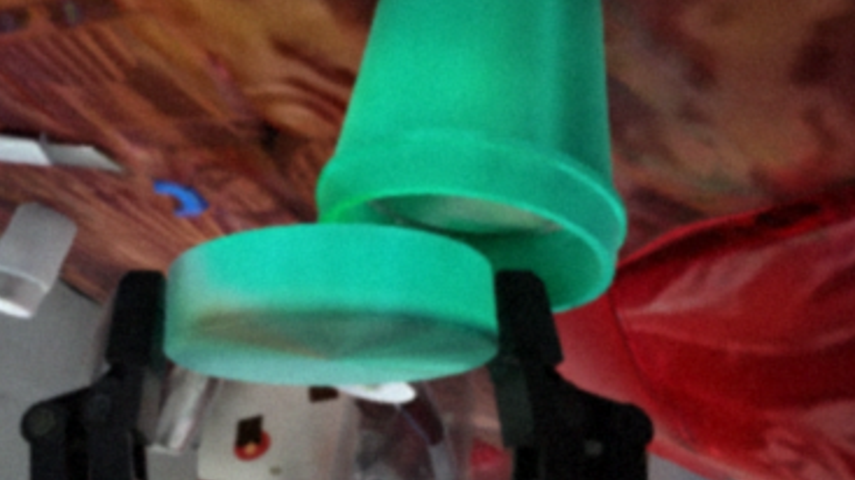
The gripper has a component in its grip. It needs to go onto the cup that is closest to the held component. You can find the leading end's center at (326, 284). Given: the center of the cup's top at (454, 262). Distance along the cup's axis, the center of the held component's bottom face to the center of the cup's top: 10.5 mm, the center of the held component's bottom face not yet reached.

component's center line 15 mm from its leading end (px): (328, 358)
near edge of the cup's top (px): (481, 191)
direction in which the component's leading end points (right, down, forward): [0.01, -0.88, 0.47]
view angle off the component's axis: 72.8 degrees
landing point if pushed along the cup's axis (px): (337, 239)
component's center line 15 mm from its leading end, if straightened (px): (311, 355)

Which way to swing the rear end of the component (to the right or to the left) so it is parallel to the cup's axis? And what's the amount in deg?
left, 13.3 degrees

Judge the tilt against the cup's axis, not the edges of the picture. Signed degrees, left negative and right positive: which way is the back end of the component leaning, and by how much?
+13.3°

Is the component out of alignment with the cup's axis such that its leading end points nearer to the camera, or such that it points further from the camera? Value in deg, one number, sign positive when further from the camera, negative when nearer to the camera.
-4.0

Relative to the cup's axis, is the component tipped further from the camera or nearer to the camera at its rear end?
further

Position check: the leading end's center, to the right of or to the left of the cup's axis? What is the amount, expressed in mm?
left, 25.0 mm

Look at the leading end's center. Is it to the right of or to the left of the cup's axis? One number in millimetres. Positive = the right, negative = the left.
-25.0
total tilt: 13.9 degrees
